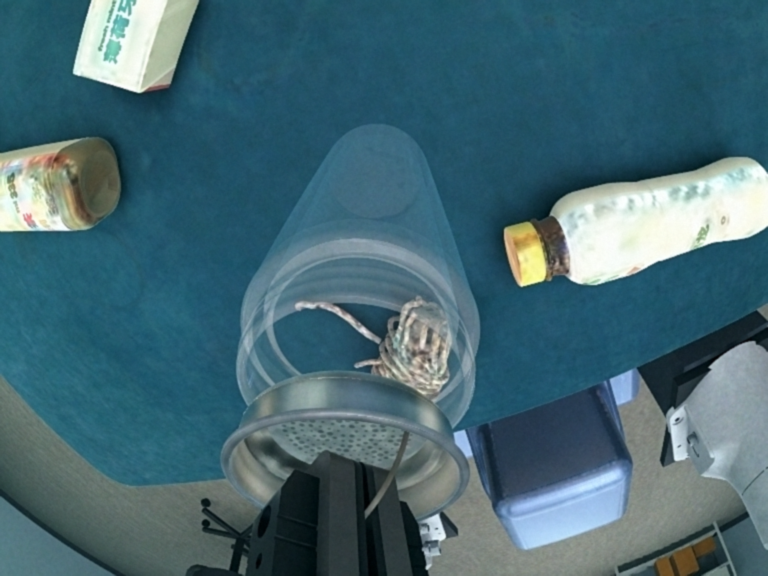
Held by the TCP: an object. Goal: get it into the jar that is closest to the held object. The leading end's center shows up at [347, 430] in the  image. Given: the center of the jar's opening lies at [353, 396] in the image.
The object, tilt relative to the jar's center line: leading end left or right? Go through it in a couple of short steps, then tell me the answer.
Leading end at [347, 430]
10 mm back along its center line: [345, 467]
If it were straight, that would be at [343, 466]
The difference has a component of 1.3 px right
At about 4.7 px/mm, that's 1.3 / 4.7 = 0.3 mm
Its back end leans asin(0.3 / 10) = 2° that way, so its leading end points left
Final answer: left

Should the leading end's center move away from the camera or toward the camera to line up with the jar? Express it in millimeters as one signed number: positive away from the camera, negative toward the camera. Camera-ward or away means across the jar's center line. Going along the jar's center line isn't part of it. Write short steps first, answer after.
Leading end at [347, 430], jar at [353, 396]
Gap along the axis ≈ 8.2 mm
Pushed straight in, it lands at [349, 404]
Its miss has a component of 8.2 px away from the camera
Scale that way ≈ 2.72 px/mm
Offset = 8.2 / 2.72 = 3.0 mm
Final answer: -3.0

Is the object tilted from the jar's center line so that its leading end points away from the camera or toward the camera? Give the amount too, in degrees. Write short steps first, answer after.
If it were straight, the object would be seen about 53° from end-on
It's seen about 54° from end-on
Its back end leans 54 - 53 = 1° away from the camera, so its leading end points toward the camera
Final answer: toward, 1°
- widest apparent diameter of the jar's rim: 222 px
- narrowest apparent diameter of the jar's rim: 151 px
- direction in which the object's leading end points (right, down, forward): [-0.01, -0.56, 0.83]
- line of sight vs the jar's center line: 48°
